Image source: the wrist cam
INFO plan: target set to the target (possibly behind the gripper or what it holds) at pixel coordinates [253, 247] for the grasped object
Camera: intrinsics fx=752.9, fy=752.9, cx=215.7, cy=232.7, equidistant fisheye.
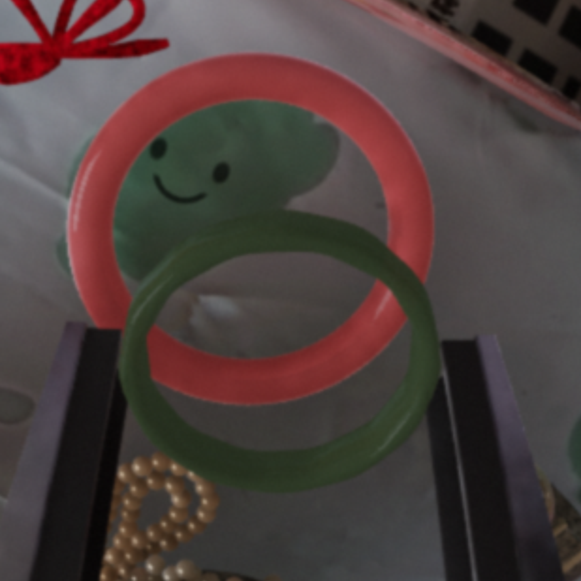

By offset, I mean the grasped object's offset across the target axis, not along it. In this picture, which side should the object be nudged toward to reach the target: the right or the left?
It should be nudged toward the left.

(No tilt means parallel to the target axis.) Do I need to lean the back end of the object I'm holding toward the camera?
Yes.

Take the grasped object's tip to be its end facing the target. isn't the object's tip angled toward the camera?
yes

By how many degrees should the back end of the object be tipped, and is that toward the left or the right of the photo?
3°, toward the right.

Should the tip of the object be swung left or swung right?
It should be swung left.

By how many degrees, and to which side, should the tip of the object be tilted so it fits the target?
3° to the left

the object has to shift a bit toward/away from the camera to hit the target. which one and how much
toward, 21.9 mm
